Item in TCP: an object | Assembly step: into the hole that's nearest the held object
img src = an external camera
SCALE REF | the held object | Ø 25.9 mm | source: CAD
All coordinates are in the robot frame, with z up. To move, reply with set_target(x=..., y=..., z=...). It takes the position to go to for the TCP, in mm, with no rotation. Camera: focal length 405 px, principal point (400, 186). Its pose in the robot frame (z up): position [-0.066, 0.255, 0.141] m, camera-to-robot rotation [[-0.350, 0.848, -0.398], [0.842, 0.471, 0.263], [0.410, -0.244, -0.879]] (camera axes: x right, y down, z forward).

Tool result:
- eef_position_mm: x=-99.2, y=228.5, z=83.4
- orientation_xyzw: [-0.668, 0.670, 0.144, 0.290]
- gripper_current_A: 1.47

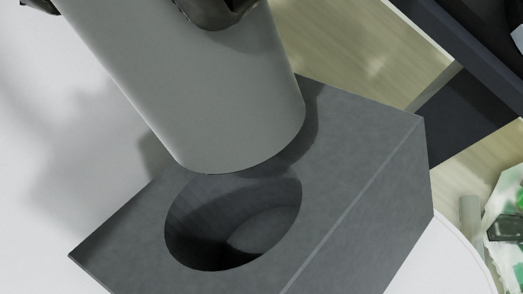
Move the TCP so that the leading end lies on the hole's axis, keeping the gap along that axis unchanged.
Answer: set_target(x=-87.4, y=228.3, z=85.3)
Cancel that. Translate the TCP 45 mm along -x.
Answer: set_target(x=-144.2, y=228.5, z=83.4)
